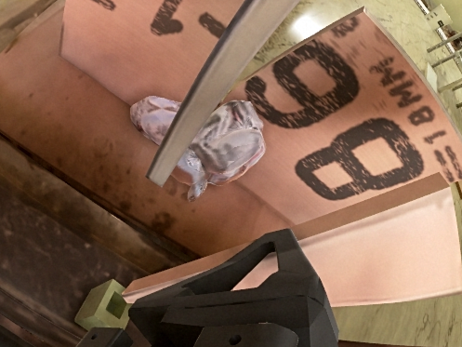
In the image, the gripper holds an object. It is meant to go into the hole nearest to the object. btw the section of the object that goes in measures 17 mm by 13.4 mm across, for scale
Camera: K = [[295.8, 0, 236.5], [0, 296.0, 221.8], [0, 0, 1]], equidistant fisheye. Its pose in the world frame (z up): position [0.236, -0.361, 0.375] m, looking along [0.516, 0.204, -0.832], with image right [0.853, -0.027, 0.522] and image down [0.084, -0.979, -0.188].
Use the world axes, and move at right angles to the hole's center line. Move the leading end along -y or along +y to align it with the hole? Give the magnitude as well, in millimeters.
8.6 mm -y
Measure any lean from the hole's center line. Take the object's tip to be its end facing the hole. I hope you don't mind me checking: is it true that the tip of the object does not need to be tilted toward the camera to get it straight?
Yes
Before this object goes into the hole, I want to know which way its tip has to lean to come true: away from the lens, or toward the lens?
Away from the lens
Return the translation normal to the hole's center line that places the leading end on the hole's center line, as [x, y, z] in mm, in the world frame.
[-6.2, -8.6, 4.5]
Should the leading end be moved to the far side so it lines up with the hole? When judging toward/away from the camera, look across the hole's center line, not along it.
No
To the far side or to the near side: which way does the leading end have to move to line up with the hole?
Near side
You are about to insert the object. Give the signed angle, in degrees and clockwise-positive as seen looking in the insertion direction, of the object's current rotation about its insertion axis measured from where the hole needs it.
+14°
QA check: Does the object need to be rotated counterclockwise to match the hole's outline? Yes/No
Yes
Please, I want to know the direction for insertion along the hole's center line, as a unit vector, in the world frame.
[-0.34, -0.23, -0.91]
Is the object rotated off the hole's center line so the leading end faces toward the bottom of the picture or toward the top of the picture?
Up
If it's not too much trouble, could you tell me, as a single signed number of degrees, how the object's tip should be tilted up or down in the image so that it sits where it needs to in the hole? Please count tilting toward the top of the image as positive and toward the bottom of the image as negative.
-10°
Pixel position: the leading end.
(130, 291)
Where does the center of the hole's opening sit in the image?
(117, 305)
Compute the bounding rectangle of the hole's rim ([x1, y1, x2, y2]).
[105, 290, 128, 319]
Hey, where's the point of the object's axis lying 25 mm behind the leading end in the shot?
(151, 289)
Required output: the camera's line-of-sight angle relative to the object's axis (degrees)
38
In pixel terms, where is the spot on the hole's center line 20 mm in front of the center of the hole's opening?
(129, 300)
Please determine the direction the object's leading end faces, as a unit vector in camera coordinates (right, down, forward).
[-0.85, 0.22, 0.48]
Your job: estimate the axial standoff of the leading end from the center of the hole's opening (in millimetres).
10.3
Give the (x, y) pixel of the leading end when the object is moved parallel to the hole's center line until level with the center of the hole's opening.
(123, 294)
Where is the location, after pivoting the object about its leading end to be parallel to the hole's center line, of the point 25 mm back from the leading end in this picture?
(147, 284)
